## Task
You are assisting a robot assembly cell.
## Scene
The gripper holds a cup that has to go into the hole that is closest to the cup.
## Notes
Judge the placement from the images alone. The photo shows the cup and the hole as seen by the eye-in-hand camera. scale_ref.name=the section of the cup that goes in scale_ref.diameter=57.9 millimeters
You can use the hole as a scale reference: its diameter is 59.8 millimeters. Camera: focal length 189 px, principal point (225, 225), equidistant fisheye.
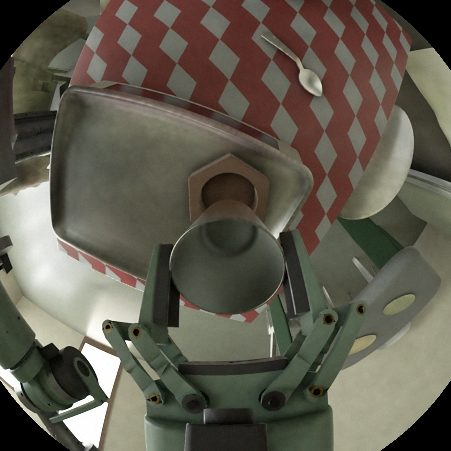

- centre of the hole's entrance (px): (228, 201)
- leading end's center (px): (228, 228)
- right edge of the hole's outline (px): (257, 200)
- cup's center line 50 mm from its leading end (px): (228, 253)
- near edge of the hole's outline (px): (227, 172)
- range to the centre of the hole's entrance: 19.1 cm
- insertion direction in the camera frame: [0.00, -0.47, 0.88]
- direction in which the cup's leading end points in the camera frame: [0.03, -0.34, 0.94]
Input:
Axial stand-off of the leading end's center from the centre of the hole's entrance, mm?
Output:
Unclear from this far: probably 21 to 41 mm. A closer look would help.
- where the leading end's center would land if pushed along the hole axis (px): (228, 216)
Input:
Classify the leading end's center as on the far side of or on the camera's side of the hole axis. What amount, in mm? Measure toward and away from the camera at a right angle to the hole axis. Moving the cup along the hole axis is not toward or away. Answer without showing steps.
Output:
far side, 16.7 mm
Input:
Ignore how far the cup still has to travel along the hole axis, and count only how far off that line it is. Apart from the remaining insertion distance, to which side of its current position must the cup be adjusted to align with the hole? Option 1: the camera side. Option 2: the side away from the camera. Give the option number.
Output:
1
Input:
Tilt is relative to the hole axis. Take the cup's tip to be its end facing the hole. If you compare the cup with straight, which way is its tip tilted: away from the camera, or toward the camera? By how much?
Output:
Away from the camera, 9 degrees
